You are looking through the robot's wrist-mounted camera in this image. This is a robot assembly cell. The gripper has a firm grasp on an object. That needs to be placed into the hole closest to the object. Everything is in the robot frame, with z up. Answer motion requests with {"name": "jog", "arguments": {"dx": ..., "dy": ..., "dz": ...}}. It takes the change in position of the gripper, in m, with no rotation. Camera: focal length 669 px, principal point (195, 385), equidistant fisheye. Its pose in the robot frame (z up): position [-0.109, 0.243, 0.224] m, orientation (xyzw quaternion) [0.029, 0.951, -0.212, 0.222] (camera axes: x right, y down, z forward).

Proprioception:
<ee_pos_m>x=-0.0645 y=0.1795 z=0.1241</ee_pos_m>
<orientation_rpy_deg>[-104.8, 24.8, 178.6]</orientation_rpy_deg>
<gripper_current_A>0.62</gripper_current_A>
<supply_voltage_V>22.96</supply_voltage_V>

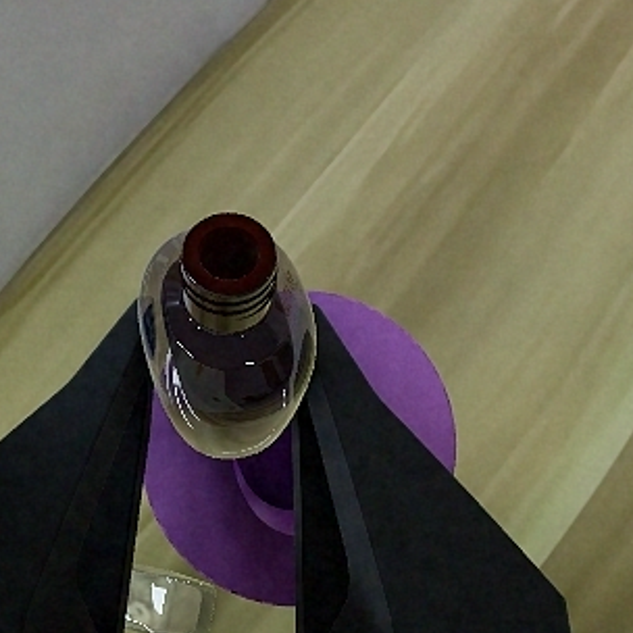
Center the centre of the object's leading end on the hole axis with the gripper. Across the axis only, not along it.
{"name": "jog", "arguments": {"dx": -0.0128, "dy": 0.0131, "dz": -0.0119}}
